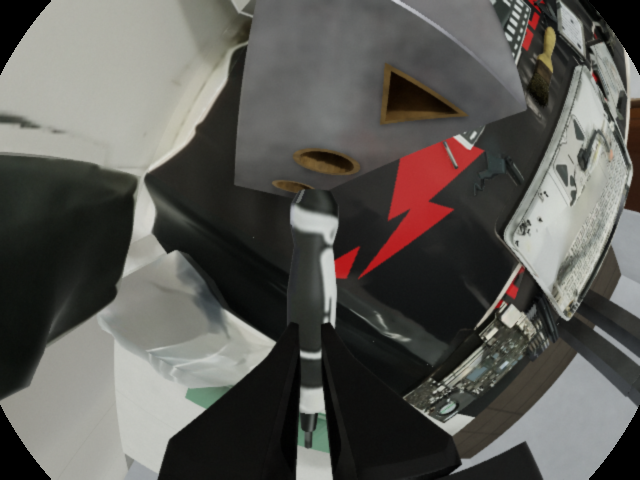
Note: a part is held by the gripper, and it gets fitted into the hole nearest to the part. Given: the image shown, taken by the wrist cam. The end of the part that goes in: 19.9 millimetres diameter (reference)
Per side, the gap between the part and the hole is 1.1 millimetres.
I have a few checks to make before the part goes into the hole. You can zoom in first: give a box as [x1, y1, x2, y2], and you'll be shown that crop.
[130, 70, 440, 380]
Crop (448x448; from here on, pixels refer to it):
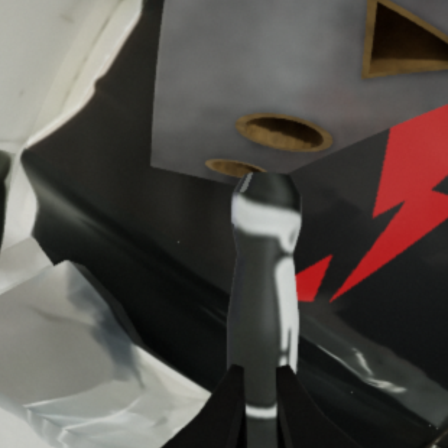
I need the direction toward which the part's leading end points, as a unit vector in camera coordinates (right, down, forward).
[0.03, -1.00, -0.03]
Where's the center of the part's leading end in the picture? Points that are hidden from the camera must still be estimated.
(267, 176)
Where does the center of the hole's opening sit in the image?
(283, 134)
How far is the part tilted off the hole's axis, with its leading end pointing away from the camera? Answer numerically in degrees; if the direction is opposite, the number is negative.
-4
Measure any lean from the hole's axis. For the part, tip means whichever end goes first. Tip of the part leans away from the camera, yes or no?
No
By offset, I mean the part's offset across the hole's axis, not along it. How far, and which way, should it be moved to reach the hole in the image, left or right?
2.2 mm right
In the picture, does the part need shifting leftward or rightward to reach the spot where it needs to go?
It needs shifting rightward.
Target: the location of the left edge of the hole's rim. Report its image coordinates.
(243, 127)
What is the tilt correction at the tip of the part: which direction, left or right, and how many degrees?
Right, 9°
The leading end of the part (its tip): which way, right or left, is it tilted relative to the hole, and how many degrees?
Left, 9°
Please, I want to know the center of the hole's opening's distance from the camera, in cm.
10.0 cm
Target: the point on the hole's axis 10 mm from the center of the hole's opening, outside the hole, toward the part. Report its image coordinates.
(277, 168)
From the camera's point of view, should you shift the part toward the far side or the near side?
The near side
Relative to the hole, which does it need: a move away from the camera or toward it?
toward
